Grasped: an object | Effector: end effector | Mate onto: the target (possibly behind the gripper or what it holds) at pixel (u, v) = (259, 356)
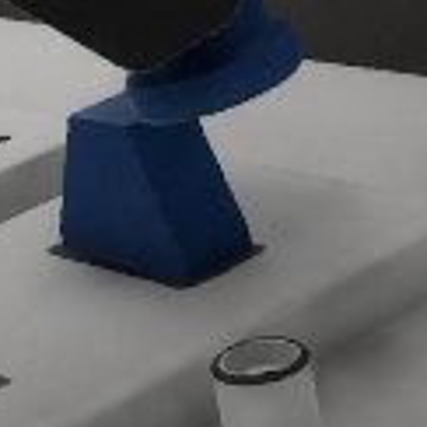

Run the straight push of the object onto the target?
Not yet. Swing the object's rear end 10 degrees right and 3 degrees towards the camera, pivoting on its lower end. Shift the object 0.7 mm left and 3.3 mm towards the camera. Then slide it straight on.

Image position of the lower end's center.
(220, 88)

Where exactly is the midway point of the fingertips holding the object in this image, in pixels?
(208, 13)

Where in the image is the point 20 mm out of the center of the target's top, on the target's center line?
(220, 134)

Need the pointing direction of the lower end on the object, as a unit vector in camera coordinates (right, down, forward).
[0.35, 0.90, 0.26]

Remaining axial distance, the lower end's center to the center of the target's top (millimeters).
22.8 mm

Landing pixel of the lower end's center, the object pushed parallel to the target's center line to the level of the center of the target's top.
(264, 339)

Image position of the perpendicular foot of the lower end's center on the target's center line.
(214, 102)
